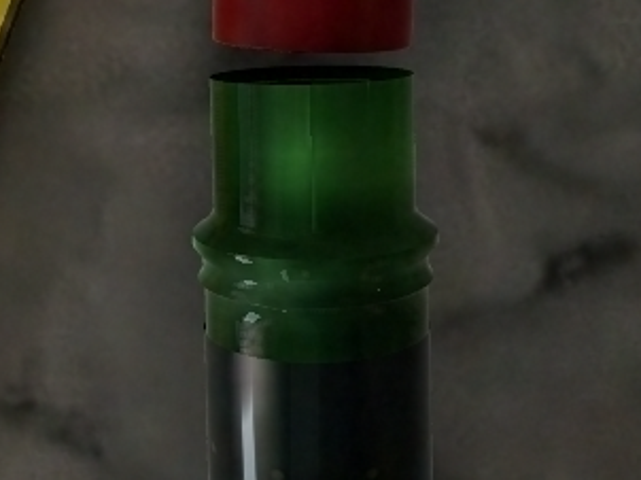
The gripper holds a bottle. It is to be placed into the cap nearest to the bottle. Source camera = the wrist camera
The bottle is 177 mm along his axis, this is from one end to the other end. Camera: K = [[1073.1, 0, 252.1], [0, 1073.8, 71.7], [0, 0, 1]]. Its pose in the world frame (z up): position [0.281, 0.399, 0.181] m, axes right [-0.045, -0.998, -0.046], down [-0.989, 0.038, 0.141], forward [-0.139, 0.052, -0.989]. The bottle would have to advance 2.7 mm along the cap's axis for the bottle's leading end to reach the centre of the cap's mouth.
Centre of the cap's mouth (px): (311, 40)
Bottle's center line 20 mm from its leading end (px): (315, 253)
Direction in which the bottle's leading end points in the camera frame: [-0.03, -1.00, -0.09]
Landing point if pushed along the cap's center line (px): (312, 49)

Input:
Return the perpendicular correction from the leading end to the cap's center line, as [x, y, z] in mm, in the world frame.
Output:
[0.0, 0.0, -9.0]

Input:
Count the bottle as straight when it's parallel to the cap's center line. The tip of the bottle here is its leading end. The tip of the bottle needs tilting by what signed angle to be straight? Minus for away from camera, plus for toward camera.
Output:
+3°

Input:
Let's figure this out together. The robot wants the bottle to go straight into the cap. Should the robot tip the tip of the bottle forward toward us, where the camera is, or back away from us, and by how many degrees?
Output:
Forward toward us, 3 degrees.

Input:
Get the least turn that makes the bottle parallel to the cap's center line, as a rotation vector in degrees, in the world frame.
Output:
[0, -3, -3]

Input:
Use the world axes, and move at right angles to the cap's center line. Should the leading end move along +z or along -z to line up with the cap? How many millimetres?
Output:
Hard to tell from this view: somewhere between 17.0 mm -z and 7.0 mm -z. I'd look again from closer, or from another side.

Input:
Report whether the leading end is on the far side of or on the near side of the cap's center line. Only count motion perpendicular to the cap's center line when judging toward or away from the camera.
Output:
Near side

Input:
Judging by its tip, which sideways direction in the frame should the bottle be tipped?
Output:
Right

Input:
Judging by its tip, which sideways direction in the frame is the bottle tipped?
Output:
Left
